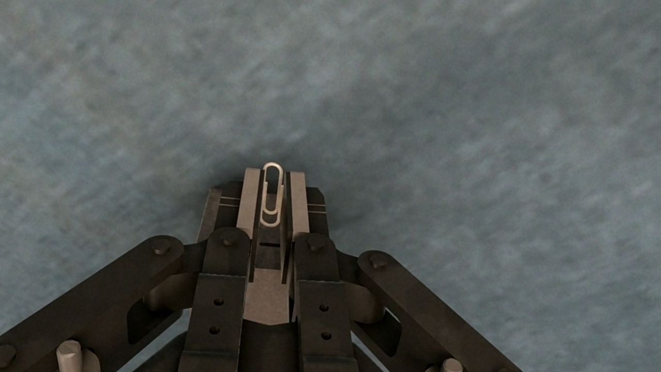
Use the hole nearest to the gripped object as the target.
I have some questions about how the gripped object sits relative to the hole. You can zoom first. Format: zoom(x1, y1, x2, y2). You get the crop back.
zoom(190, 170, 310, 290)
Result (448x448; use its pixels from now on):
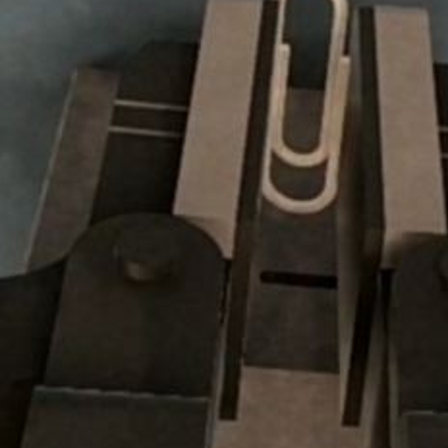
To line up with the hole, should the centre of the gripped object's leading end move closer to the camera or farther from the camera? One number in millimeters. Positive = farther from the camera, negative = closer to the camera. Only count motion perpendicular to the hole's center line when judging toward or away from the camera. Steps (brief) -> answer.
Leading end at (293, 210), hole at (304, 280)
Gap along the axis ≈ 5.4 mm
Pushed straight in, it lands at (289, 251)
Its miss has a component of 27.0 px farther from the camera
Scale that way ≈ 6.17 px/mm
Offset = 27.0 / 6.17 = 4.4 mm
So: -4.4
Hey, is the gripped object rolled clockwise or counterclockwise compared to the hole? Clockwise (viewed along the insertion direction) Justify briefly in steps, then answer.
Across its leading end, its midline runs from (263, 204) to (324, 216)
Matched to the hole, that would run from (262, 207) to (324, 213)
So it's rolled about 10° clockwise
So: clockwise
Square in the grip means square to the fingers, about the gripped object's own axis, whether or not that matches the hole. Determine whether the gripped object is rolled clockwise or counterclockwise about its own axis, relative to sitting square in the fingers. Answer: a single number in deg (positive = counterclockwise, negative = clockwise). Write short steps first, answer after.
Across its leading end, its midline runs from (263, 204) to (324, 216)
Square in the fingers, that would run from (262, 208) to (324, 212)
So it's rolled about 12° clockwise
So: -12
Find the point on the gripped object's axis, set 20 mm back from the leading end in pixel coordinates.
(310, 49)
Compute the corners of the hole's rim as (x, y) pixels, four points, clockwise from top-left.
(260, 269), (349, 277), (348, 290), (258, 282)
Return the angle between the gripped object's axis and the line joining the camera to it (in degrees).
52°
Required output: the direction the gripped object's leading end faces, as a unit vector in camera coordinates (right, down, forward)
[-0.14, 0.82, 0.55]
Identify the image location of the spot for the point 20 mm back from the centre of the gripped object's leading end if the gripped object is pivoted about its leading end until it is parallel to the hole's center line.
(309, 47)
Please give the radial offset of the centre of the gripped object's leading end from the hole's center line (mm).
4.7 mm
